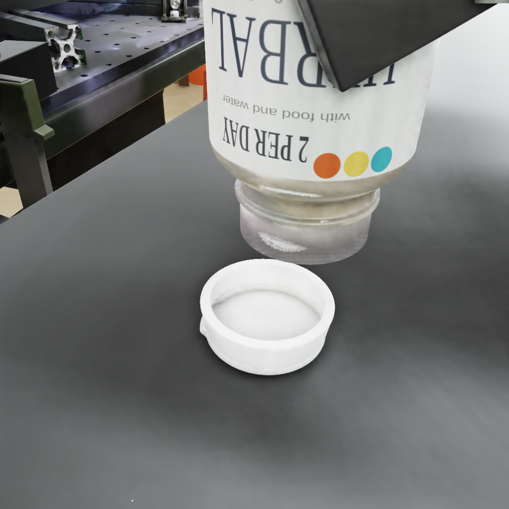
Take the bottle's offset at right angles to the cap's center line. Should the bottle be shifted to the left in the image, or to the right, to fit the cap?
It should be shifted to the left.
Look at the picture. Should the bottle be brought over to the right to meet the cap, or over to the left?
left
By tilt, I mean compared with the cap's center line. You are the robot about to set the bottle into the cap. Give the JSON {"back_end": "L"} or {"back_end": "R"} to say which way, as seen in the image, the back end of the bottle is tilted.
{"back_end": "L"}
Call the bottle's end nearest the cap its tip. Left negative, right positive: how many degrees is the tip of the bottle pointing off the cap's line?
2°
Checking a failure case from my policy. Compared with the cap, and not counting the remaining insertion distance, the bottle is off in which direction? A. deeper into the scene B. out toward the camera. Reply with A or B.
A
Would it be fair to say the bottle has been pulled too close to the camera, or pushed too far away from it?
pushed
